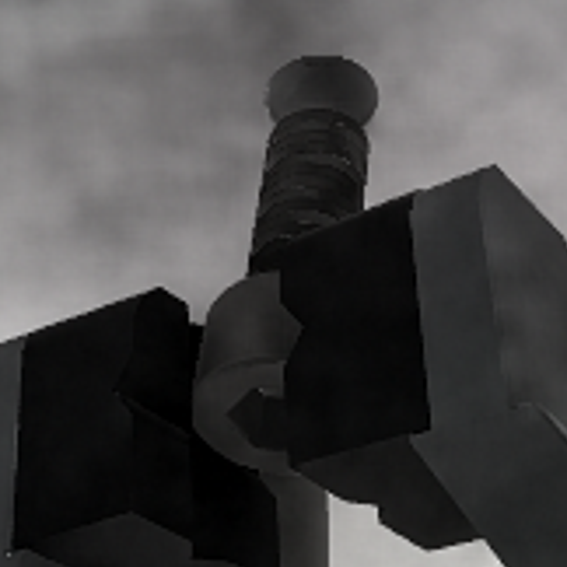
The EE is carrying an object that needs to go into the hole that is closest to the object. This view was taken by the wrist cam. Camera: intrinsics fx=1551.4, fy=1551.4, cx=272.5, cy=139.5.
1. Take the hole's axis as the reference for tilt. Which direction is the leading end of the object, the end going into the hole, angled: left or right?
right
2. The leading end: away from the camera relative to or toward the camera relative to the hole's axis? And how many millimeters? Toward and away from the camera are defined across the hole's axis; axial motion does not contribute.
3.5 mm away
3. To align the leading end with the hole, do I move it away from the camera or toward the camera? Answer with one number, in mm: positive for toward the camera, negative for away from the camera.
3.5
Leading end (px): (319, 143)
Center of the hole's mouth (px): (321, 99)
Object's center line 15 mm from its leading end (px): (301, 277)
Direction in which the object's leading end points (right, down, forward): [0.11, -0.65, 0.75]
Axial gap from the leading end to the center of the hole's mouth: 1.4 mm
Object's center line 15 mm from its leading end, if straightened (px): (320, 283)
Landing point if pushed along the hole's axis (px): (318, 131)
